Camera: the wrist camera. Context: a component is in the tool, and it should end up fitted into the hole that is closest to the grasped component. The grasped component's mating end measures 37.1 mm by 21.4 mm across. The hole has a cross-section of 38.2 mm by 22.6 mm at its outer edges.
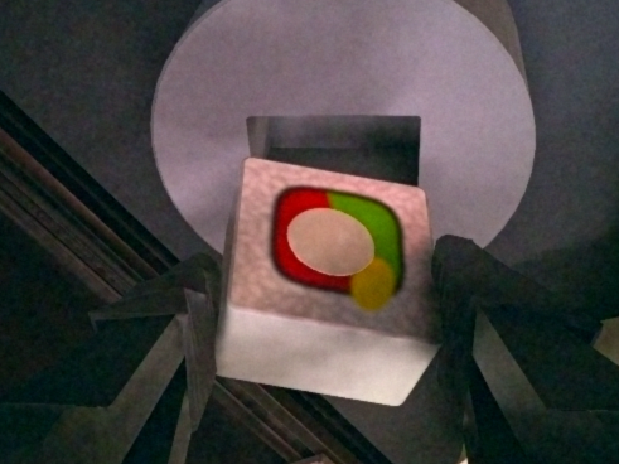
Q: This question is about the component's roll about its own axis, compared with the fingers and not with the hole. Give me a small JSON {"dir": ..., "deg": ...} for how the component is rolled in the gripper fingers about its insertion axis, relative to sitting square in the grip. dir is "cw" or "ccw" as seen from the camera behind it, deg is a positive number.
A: {"dir": "cw", "deg": 14}
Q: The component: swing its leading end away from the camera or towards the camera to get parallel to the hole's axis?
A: away
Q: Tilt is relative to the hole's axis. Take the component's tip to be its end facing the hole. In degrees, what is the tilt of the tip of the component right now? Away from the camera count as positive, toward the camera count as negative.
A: -8°
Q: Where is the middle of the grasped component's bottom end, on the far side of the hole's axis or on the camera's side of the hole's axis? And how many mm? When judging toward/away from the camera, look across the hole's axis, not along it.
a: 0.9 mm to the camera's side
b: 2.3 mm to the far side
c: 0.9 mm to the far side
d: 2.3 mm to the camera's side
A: d
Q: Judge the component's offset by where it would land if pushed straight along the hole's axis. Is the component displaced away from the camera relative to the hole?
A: No
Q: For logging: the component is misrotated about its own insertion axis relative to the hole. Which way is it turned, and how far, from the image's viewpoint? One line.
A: clockwise 17 degrees
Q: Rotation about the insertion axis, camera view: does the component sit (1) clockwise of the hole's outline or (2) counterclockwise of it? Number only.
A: 1
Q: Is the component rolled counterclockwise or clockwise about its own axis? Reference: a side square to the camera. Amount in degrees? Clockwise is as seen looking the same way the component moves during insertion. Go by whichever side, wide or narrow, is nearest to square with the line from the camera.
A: 13° clockwise
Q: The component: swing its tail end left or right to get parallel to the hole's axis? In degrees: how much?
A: 6° left
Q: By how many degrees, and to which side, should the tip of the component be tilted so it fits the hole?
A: 6° to the right
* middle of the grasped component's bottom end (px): [322, 206]
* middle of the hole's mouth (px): [332, 158]
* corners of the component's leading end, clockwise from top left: [243, 153], [427, 186], [393, 253], [227, 223]
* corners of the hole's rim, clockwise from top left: [245, 115], [421, 114], [417, 200], [255, 197]
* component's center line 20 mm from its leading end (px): [320, 282]
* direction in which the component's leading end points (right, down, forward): [0.09, -0.75, 0.65]
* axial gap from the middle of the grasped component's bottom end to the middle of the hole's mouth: 21.1 mm
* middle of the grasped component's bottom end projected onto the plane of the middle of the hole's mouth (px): [333, 150]
